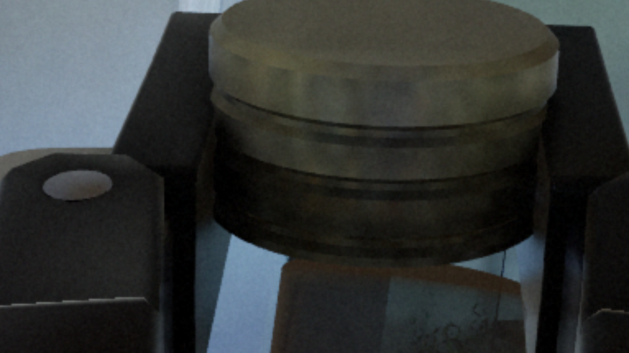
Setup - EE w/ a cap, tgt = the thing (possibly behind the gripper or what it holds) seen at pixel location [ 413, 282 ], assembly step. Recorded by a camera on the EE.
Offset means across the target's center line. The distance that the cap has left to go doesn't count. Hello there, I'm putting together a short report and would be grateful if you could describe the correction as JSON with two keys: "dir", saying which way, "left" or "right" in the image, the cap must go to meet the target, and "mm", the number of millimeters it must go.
{"dir": "right", "mm": 4}
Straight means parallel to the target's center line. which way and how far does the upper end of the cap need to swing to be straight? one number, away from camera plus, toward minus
+13°
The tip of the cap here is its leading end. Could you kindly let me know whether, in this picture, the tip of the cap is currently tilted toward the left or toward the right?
The tip is tilted toward the right.
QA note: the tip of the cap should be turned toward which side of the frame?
Left
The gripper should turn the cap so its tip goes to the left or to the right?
So the tip goes to the left.
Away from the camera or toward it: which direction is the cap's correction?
Away from the camera.
